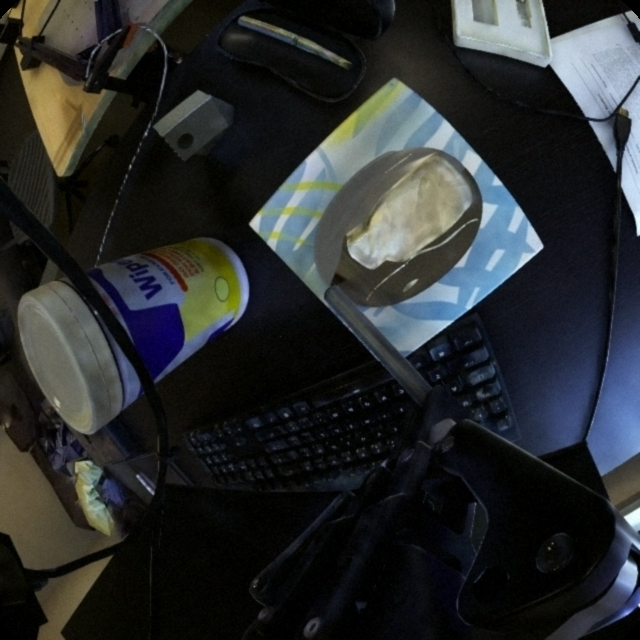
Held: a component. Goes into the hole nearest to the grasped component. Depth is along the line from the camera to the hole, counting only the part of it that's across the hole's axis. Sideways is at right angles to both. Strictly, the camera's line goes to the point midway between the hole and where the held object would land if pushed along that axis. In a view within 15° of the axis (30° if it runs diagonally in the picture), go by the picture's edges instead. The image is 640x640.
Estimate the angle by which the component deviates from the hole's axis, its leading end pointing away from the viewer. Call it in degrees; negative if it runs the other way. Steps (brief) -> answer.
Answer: If it were straight, the component would be seen about 70° from end-on
It's seen about 68° from end-on
Its rear end leans 70 - 68 = 2° toward the viewer, so its leading end points away from the viewer
So: 2

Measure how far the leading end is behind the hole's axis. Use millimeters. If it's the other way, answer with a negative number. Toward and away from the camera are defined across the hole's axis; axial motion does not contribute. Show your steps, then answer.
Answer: Leading end at (328, 290), hole at (185, 141)
Gap along the axis ≈ 185.5 mm
Pushed straight in, it lands at (181, 141)
Its miss has a component of 3.2 px toward the viewer
Scale that way ≈ 0.96 px/mm
Offset = 3.2 / 0.96 = 3.3 mm
So: -3.3
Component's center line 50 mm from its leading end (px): (400, 368)
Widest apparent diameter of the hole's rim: 18 px
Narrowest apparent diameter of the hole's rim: 14 px
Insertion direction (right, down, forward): [-0.64, -0.71, 0.30]
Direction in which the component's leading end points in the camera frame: [-0.62, -0.71, 0.32]
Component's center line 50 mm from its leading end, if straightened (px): (400, 367)
